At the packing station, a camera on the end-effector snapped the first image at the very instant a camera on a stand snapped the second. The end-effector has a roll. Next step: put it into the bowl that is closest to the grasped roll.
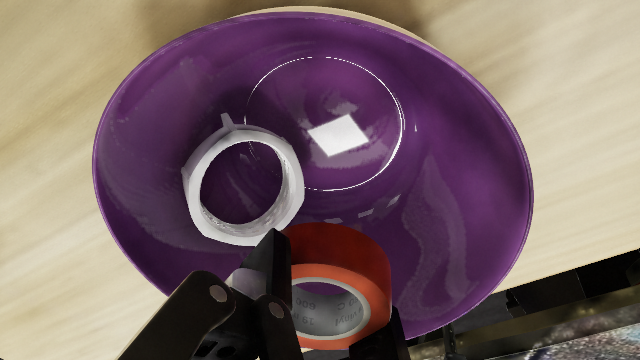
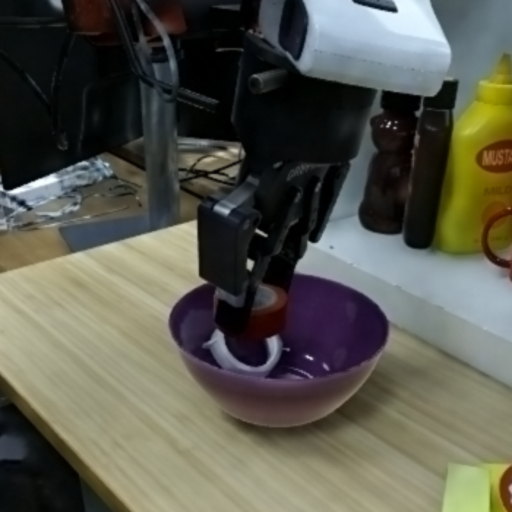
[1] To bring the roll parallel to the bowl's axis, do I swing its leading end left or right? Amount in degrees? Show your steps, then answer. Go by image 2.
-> Leading end at (251, 321)
10 mm back along its center line: (251, 308)
If it were straight, that would be at (251, 308)
The difference has a component of 0.3 px left
At about 1.45 px/mm, that's 0.3 / 1.45 = 0.2 mm
Its tail end leans asin(0.2 / 10) = 1° that way, so its leading end points right
Final answer: left, 1 degree
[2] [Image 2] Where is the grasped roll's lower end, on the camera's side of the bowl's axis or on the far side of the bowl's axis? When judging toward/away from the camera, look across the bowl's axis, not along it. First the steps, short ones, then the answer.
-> Image 2: leading end at (251, 321), bowl at (278, 317)
Image 1: leading end at (323, 268), bowl at (306, 225)
Let g be the gap along the axis, d the offset away from image 2's camera, and s the offset to the right in image 2
s ≈ -19.4 mm
In image 2 it looks -3.5 mm out along the axis: 0.87 g + 0.49 d + 0.01 s = -3.5
In image 1 it looks 9.3 mm across the axis (right is positive): -1.0 d + 0.02 s = 9.3
Solving: g = 1.7 mm, d = -9.7 mm
Final answer: camera's side
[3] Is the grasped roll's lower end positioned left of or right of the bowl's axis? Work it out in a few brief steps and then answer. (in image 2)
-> Leading end at (251, 321), bowl at (278, 317)
Gap along the axis ≈ 1.7 mm
Pushed straight in, it lands at (251, 323)
Its miss has a component of 27.4 px left
Scale that way ≈ 1.42 px/mm
Offset = 27.4 / 1.42 = 19.3 mm
Final answer: left
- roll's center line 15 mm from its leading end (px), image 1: (320, 300)
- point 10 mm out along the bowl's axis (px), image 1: (302, 245)
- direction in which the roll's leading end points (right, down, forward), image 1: [0.09, -0.63, 0.77]
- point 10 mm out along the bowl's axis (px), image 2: (279, 305)
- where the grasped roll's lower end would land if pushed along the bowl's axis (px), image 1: (323, 265)
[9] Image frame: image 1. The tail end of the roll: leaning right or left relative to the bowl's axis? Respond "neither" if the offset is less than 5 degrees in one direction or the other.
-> neither
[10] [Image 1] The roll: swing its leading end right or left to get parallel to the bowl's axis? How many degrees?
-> right, 1 degree
